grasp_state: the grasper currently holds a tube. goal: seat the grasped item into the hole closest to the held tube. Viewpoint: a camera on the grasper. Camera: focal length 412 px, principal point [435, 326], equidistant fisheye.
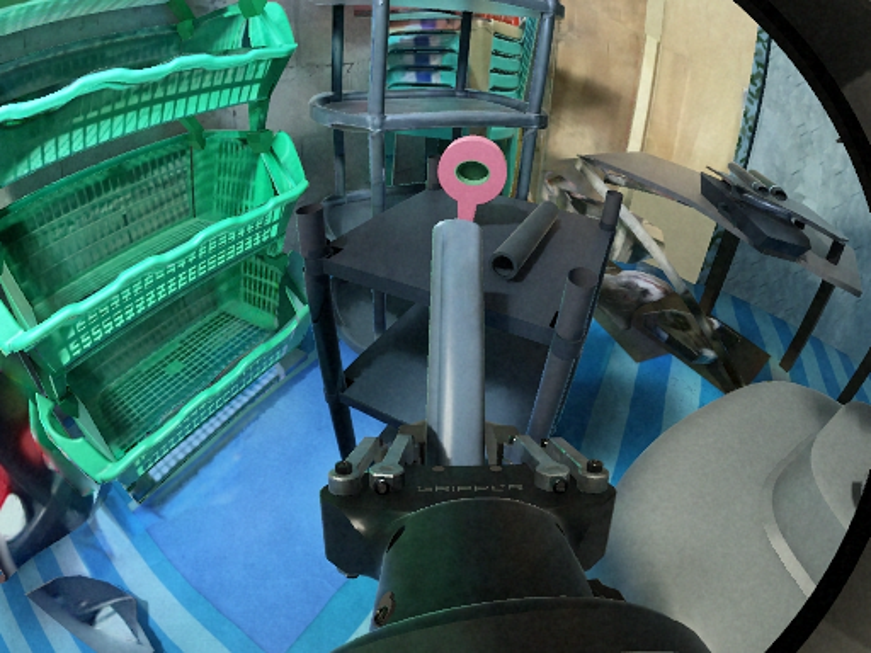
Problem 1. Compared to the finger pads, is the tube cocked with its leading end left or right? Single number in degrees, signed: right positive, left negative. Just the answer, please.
1
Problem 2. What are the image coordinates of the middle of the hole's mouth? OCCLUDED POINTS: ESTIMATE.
[472, 172]
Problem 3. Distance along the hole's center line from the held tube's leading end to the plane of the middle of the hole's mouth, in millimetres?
Hard to tell when looking along the axis: roughly 149 to 194 mm. A side view would help.
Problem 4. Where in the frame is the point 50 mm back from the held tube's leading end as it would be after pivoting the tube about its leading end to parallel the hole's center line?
[449, 262]
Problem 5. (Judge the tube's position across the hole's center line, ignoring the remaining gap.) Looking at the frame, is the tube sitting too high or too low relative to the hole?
Too high
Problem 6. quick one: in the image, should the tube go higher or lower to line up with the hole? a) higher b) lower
b
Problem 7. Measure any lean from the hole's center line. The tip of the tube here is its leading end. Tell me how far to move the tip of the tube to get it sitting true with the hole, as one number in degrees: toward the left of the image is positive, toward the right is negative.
-5°
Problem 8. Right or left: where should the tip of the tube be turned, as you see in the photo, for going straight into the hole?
right
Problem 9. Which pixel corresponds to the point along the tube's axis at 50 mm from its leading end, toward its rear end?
[457, 293]
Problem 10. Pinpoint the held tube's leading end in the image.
[457, 229]
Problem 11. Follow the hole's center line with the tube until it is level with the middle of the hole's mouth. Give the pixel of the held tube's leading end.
[472, 170]
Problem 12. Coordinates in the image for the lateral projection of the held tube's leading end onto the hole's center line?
[456, 233]
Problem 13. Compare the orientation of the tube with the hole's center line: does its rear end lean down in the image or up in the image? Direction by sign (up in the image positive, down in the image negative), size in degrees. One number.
-29
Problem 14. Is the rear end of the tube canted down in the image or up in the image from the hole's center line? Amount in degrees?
down, 29 degrees
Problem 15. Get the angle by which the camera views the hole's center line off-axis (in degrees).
15 degrees
